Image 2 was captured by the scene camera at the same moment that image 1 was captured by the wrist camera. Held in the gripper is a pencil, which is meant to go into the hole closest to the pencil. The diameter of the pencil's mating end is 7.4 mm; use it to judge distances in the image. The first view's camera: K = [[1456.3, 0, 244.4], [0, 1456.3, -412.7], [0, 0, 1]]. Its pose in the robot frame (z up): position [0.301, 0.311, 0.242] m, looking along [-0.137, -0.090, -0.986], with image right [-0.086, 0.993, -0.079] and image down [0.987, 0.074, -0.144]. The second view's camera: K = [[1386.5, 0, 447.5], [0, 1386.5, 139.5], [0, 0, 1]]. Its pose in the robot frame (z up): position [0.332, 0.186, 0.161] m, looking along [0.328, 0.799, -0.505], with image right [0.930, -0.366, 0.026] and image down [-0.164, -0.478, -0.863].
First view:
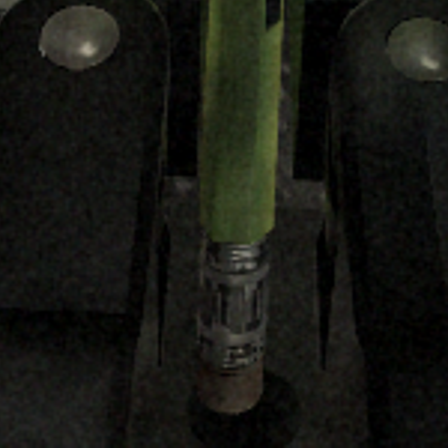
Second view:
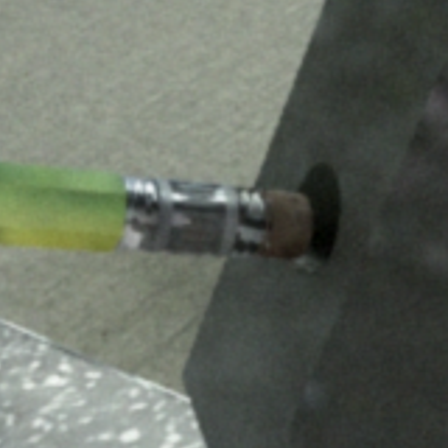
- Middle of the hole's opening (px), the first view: [244, 410]
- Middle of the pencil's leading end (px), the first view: [228, 393]
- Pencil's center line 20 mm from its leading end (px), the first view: [236, 218]
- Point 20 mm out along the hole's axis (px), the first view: [254, 247]
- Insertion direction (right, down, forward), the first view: [-0.05, 0.97, 0.25]
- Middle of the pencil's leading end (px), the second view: [301, 226]
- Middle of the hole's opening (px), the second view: [313, 220]
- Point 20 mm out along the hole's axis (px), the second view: [129, 189]
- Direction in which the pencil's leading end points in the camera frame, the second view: [0.87, 0.10, 0.48]
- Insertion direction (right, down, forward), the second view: [0.85, 0.18, 0.50]
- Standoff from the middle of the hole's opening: 1.9 mm
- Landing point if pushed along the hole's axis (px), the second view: [318, 229]
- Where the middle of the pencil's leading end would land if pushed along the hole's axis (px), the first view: [228, 408]
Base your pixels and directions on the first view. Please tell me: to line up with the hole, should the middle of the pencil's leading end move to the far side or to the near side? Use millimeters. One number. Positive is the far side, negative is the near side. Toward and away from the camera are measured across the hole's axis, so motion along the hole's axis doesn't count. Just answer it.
-0.2
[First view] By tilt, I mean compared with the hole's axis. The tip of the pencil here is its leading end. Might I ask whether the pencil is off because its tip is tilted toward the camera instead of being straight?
Yes
